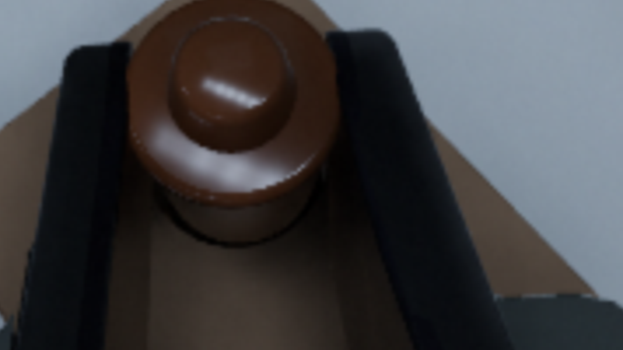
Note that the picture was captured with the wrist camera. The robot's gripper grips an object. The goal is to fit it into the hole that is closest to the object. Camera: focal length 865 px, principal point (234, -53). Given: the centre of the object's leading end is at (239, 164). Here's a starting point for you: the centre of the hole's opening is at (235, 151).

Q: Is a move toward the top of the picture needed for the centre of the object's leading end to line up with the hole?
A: yes
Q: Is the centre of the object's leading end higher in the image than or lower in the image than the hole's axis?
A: lower
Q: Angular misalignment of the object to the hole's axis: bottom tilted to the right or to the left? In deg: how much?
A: left, 2 degrees
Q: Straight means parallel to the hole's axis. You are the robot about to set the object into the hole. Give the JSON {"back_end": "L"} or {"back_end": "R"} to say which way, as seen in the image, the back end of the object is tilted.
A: {"back_end": "R"}
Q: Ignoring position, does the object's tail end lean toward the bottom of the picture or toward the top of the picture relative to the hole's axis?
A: up
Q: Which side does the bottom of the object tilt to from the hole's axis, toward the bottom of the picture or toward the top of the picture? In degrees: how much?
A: down, 3 degrees
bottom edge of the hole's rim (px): (235, 247)
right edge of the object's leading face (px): (315, 164)
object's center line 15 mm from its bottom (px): (234, 123)
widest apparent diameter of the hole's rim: 186 px
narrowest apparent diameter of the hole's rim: 183 px
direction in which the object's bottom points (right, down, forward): [0.03, 0.49, 0.87]
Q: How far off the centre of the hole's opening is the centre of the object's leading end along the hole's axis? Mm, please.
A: Unclear from nearly end-on: probably 0 to 8 mm. A side view would settle it.
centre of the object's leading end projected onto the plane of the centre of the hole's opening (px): (240, 167)
